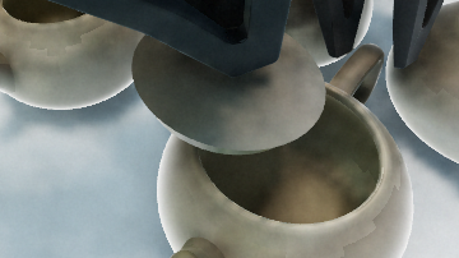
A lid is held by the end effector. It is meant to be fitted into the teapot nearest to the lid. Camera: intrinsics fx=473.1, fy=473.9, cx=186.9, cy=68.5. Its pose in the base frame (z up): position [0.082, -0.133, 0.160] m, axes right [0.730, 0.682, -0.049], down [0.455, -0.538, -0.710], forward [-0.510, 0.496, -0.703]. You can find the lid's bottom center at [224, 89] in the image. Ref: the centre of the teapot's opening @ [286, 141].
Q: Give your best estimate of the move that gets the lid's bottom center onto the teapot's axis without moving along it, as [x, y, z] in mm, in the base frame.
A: [23.4, 1.0, 0.0]

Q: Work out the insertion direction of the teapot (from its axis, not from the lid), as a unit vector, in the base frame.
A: [0.00, 0.00, -1.00]

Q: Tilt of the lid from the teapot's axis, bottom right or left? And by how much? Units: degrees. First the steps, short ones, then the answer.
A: Bottom at [224, 89]
10 mm back along its center line: [230, 66]
If it were straight, that would be at [224, 66]
The difference has a component of 5.6 px right
At about 3.37 px/mm, that's 5.6 / 3.37 = 1.7 mm
Its back end leans asin(1.7 / 10) = 10° that way, so its bottom points left
Final answer: 10° left

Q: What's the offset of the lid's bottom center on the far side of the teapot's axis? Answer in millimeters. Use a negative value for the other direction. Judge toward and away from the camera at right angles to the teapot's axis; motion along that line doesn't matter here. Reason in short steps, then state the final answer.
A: Bottom at [224, 89], teapot at [286, 141]
Gap along the axis ≈ 6.9 mm
Pushed straight in, it lands at [224, 104]
Its miss has a component of 30.6 px to the far side
Scale that way ≈ 2.52 px/mm
Offset = 30.6 / 2.52 = 12.1 mm
Final answer: +12.1

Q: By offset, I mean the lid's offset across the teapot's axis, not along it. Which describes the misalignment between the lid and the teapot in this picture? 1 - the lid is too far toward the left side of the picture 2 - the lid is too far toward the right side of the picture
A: 1

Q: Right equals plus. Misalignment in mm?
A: -20.0 mm

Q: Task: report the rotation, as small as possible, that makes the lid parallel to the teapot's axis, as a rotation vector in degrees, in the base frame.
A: [7, -7, 0]

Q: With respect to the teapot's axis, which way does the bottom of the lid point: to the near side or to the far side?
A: near side

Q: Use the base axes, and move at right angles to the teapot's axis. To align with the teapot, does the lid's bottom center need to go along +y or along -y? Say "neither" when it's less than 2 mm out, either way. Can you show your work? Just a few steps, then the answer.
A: Move right ≈ 20.0 mm, along [0.83, 0.56, 0.00]
Move to the far side ≈ -12.2 mm, along [-0.56, 0.83, 0.00]
y: 20.0 × 0.56 + -12.2 × 0.83 = 1.1 mm
Final answer: neither
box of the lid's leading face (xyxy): [144, 37, 303, 155]
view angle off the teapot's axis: 37°
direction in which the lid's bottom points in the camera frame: [-0.12, 0.72, 0.69]
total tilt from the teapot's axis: 10°
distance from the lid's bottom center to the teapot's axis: 23.4 mm
